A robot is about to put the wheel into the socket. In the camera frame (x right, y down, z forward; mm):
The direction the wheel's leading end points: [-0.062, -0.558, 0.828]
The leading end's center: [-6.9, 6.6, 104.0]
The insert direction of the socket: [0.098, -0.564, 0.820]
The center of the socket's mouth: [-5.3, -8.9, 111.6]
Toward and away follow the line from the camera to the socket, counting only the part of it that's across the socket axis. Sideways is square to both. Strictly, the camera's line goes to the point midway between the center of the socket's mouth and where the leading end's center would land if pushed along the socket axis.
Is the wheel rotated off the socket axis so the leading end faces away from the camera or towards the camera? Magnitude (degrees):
away, 3°
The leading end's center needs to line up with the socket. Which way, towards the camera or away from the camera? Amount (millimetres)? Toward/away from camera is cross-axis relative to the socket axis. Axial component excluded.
towards, 8.2 mm
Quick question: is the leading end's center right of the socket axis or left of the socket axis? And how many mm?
right, 1.8 mm
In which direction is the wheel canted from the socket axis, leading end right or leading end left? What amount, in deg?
left, 9°
